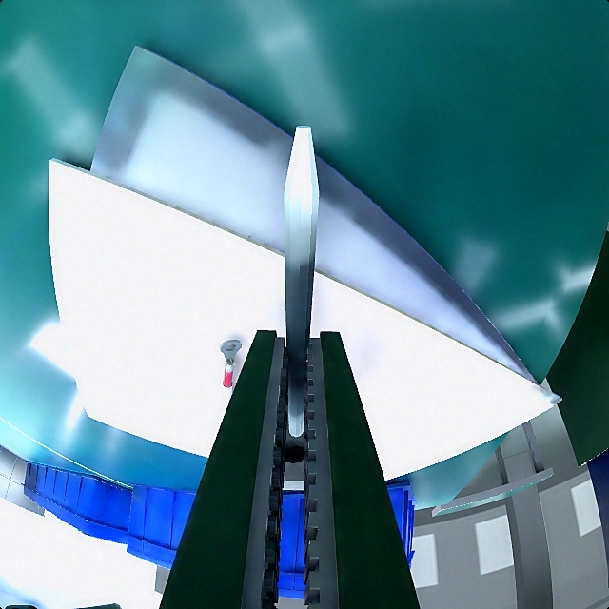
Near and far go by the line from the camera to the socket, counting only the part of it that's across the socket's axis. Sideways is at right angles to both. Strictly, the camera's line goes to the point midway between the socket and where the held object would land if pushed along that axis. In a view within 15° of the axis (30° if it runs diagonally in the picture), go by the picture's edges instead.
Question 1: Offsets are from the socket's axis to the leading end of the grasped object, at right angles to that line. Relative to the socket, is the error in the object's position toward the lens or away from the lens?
Away from the lens
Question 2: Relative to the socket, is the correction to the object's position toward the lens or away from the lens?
Toward the lens
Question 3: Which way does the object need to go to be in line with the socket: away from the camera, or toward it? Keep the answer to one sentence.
It needs to go toward the camera.
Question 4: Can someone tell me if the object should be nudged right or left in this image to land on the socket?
It should be nudged left.
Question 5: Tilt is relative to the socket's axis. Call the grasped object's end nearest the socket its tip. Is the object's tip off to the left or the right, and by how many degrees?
The left, 7°
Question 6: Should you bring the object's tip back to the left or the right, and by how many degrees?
The right, 7°
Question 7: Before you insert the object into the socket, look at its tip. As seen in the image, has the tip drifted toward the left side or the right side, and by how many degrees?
The left side, 7 degrees
